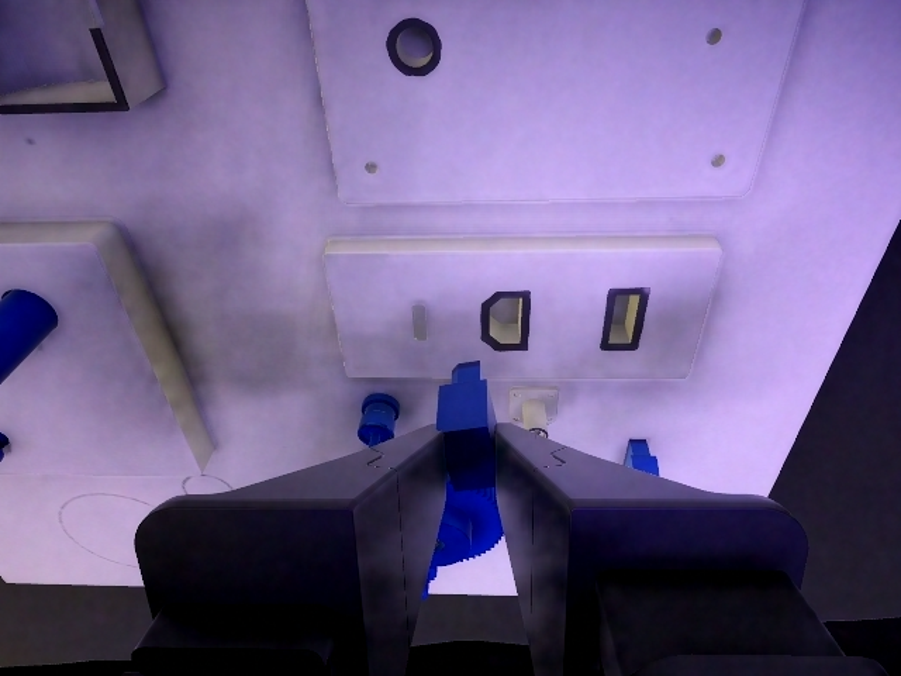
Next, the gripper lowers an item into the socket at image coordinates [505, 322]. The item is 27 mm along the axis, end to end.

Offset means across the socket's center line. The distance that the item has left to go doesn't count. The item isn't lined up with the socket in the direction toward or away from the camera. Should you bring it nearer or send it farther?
Farther
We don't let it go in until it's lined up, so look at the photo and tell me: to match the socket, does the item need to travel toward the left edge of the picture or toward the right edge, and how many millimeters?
Toward the right edge, 10.2 mm
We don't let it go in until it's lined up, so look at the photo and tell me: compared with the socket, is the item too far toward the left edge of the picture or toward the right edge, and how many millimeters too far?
Toward the left edge, 10.2 mm
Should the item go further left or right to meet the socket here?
right
